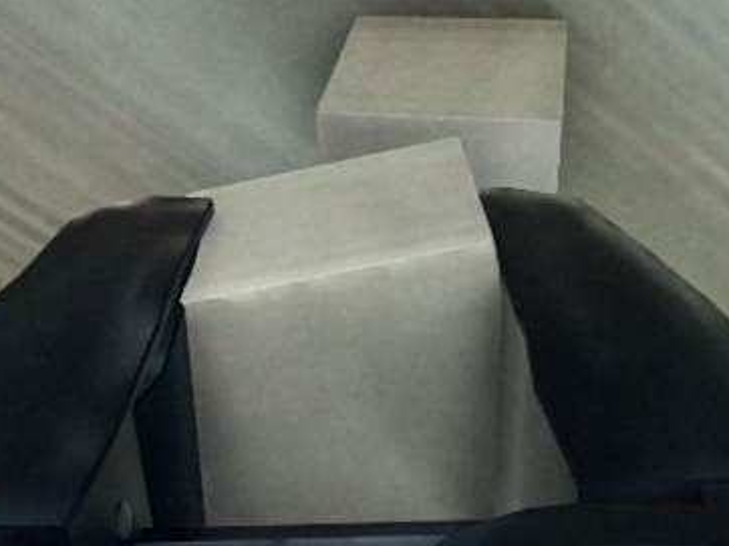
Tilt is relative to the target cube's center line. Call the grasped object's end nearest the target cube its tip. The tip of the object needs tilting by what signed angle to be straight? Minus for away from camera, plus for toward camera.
+15°

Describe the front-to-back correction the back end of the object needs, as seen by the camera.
Leaning away from the camera

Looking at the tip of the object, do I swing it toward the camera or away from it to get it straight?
Toward

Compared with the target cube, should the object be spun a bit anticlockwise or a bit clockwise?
clockwise

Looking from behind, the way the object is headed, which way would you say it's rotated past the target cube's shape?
Counterclockwise.

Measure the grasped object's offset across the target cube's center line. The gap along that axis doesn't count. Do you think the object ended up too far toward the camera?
Yes

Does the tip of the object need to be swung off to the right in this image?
Yes.

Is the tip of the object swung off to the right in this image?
No.

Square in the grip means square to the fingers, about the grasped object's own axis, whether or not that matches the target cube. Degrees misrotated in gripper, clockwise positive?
-10°

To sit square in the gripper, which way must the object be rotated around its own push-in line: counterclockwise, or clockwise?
It must be rotated clockwise, by 10 degrees.

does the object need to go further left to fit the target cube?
no

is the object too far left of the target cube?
yes

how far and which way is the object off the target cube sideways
7.6 mm left
